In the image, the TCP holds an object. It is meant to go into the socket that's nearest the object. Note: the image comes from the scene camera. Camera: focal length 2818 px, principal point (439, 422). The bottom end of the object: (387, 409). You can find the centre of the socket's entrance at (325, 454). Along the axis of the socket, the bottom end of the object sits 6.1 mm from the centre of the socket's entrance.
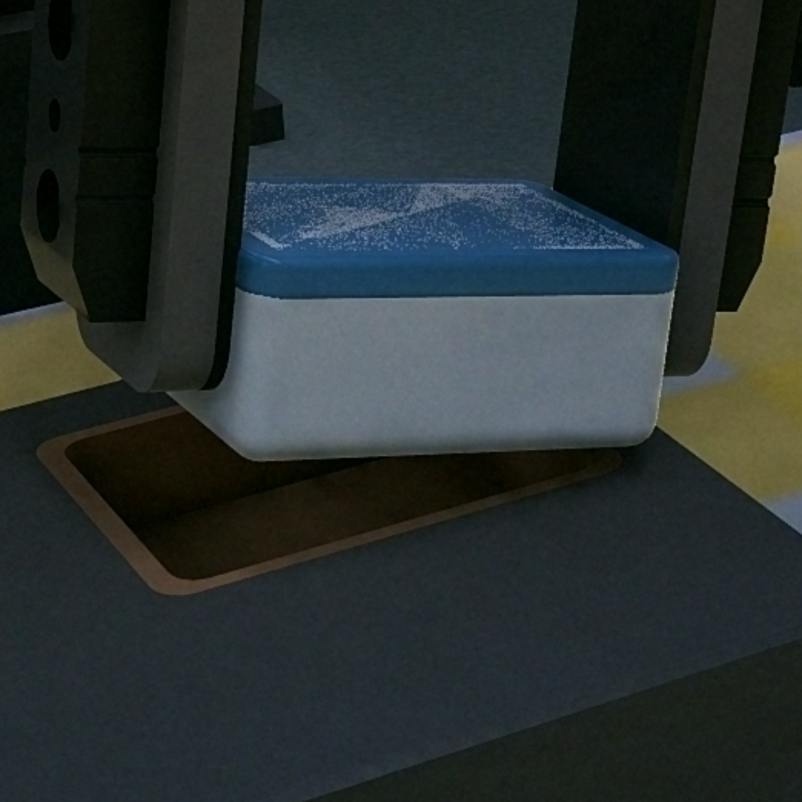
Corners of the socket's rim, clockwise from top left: (55, 445), (449, 342), (603, 464), (180, 586)
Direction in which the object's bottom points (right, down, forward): [-0.11, 0.95, 0.29]
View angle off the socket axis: 62 degrees
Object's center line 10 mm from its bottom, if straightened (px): (381, 313)
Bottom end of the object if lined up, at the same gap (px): (321, 398)
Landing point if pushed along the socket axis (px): (390, 467)
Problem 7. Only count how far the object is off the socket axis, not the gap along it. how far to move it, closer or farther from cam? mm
farther, 3.4 mm
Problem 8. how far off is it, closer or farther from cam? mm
closer, 3.4 mm
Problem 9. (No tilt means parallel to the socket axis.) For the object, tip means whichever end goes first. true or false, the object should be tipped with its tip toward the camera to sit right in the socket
false
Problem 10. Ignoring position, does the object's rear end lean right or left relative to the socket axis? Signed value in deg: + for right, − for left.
9
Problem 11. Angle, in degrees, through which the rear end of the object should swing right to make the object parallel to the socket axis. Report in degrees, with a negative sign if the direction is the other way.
-9
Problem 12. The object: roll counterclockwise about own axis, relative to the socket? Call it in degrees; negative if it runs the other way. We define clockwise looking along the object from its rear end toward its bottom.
-2
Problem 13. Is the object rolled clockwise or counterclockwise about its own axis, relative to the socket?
Clockwise
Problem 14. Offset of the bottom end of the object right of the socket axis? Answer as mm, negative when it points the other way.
6.1
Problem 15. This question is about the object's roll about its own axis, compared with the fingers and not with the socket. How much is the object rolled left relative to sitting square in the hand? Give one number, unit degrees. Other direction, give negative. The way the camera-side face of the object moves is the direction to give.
0
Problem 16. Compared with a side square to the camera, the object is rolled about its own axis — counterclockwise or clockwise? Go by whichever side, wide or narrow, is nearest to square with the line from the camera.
Counterclockwise
